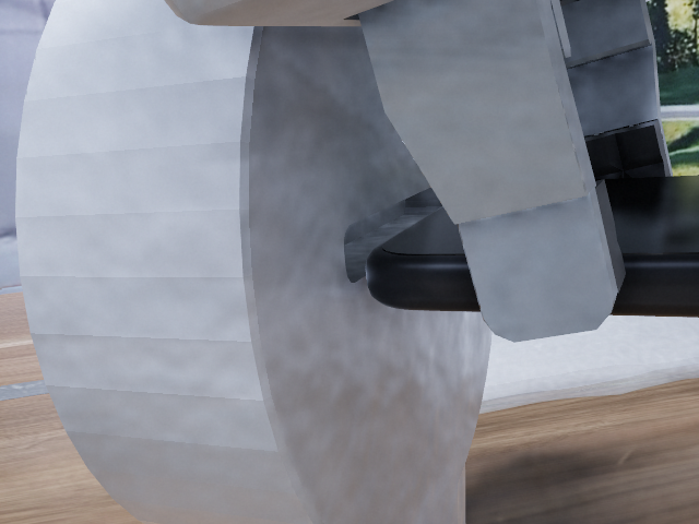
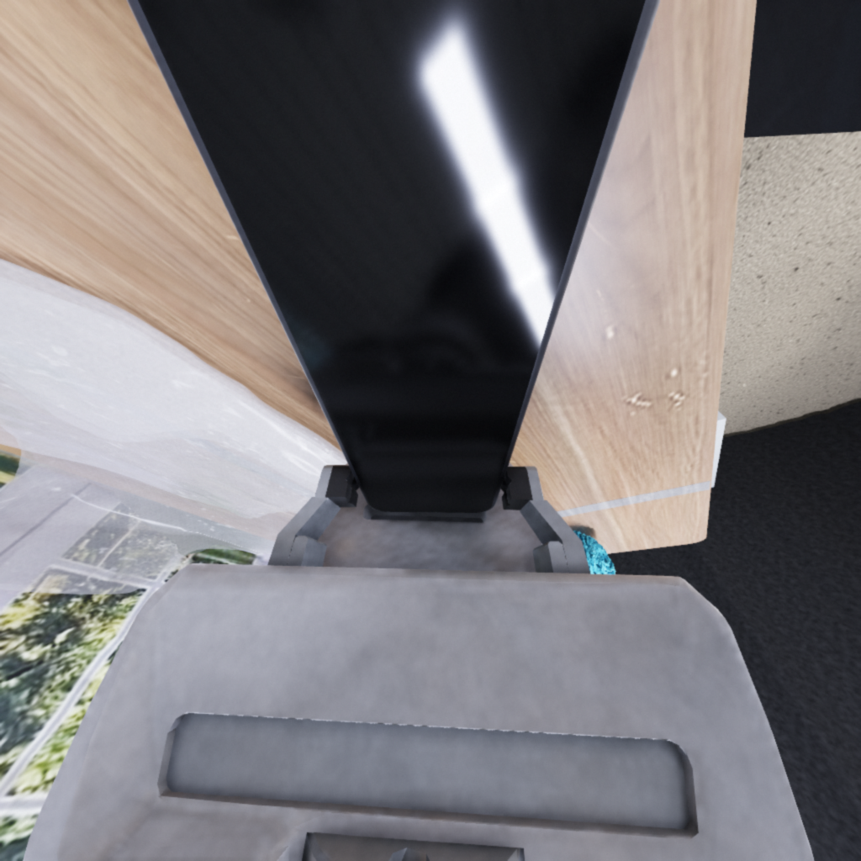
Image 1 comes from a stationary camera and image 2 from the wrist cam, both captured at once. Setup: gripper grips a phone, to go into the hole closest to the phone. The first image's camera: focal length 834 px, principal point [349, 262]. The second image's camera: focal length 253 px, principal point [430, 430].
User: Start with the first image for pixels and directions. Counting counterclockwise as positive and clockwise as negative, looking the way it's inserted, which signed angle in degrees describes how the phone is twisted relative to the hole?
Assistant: 2°
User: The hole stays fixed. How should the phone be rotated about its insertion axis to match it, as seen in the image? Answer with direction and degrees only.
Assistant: clockwise 2 degrees
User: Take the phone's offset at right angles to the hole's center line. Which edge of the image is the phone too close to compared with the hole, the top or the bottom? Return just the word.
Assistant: bottom
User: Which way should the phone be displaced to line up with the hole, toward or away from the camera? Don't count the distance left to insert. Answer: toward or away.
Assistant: away
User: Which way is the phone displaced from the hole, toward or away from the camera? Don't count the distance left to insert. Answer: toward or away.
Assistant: toward
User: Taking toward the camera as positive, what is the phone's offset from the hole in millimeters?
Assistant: 4 mm
